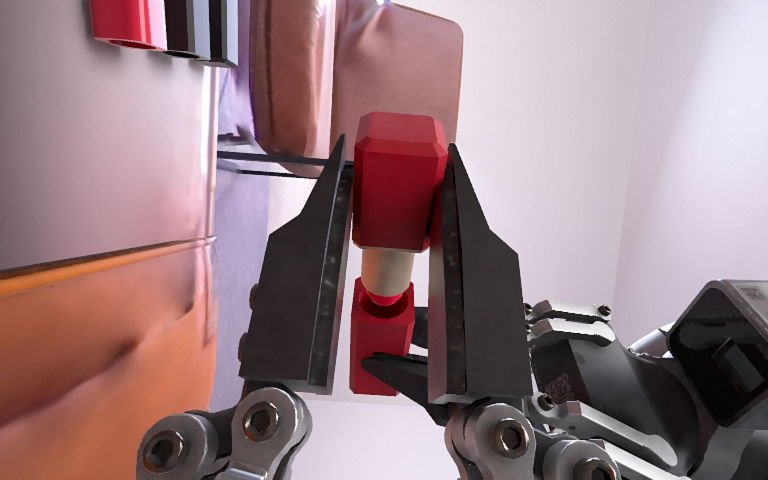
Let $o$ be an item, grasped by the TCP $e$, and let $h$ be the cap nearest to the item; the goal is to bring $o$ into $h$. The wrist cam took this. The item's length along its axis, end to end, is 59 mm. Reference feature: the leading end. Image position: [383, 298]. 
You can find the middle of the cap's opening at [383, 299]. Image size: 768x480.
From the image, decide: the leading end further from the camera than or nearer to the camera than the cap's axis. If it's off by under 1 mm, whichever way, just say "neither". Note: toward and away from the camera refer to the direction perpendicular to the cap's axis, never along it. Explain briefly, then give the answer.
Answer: Leading end at [383, 298], cap at [383, 299]
Gap along the axis ≈ 2.4 mm
Pushed straight in, it lands at [383, 303]
Its miss has a component of 4.3 px nearer to the camera
Scale that way ≈ 2.28 px/mm
Offset = 4.3 / 2.28 = 1.9 mm
=> nearer
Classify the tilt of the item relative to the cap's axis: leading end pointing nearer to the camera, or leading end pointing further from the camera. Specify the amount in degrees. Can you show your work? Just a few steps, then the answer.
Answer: If it were straight, the item would be seen about 42° from end-on
It's seen about 42° from end-on
Its tail end leans 42 - 42 = 0°
=> 0°
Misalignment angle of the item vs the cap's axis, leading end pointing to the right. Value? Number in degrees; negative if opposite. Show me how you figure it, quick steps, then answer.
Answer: Leading end at [383, 298]
50 mm back along its center line: [398, 161]
If it were straight, that would be at [397, 162]
The difference has a component of 0.7 px to the right
At about 4.06 px/mm, that's 0.7 / 4.06 = 0.2 mm
Its tail end leans asin(0.2 / 50) = 0° that way
=> 0
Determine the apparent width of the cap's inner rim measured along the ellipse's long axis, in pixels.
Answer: 49
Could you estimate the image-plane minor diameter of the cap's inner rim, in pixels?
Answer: 37
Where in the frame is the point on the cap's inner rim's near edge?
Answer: [381, 318]
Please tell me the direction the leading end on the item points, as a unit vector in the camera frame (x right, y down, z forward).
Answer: [-0.07, 0.77, 0.63]
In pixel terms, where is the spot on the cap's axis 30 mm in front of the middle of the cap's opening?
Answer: [390, 229]
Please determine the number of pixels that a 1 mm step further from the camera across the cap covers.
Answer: 2.3
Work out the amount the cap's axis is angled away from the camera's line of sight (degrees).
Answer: 41
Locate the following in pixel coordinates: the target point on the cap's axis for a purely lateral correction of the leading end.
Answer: [384, 294]
